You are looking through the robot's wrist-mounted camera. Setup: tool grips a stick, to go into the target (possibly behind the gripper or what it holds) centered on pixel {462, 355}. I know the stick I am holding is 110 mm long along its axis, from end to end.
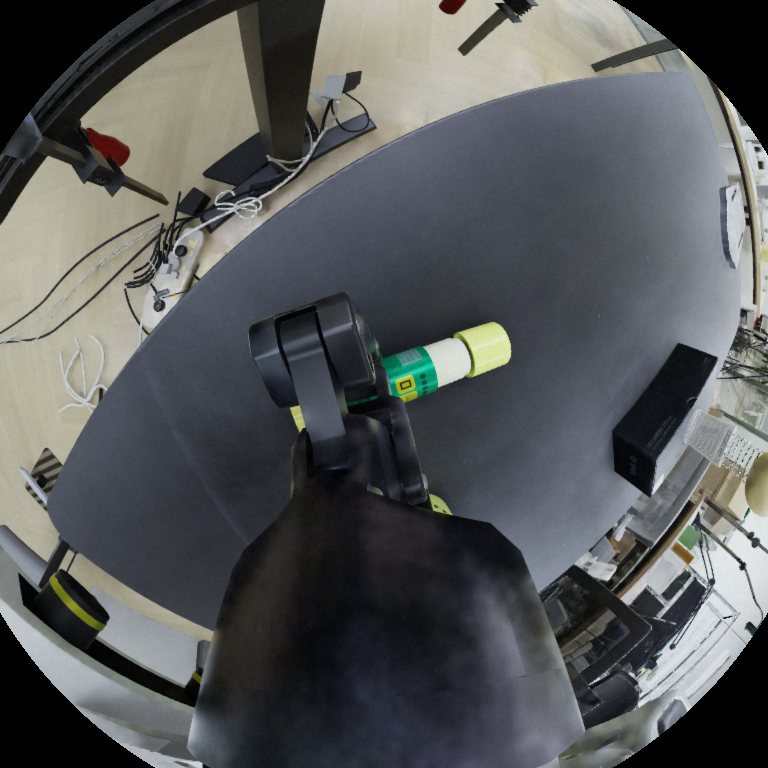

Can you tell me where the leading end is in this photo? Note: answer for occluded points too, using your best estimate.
[461, 355]
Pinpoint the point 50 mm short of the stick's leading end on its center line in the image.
[389, 382]
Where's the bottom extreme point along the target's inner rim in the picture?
[469, 375]
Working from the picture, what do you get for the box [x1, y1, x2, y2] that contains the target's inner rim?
[452, 335, 473, 375]
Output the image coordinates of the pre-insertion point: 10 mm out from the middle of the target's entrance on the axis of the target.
[449, 360]
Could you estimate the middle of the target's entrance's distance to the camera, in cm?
20.4 cm
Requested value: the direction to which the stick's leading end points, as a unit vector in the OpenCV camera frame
[0.93, -0.34, 0.16]
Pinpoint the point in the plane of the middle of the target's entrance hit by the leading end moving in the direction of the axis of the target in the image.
[463, 355]
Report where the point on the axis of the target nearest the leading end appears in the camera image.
[460, 356]
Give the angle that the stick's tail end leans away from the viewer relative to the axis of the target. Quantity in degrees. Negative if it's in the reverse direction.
-1
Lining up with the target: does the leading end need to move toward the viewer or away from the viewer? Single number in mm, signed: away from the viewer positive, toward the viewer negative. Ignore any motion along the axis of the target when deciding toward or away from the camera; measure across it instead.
1.6
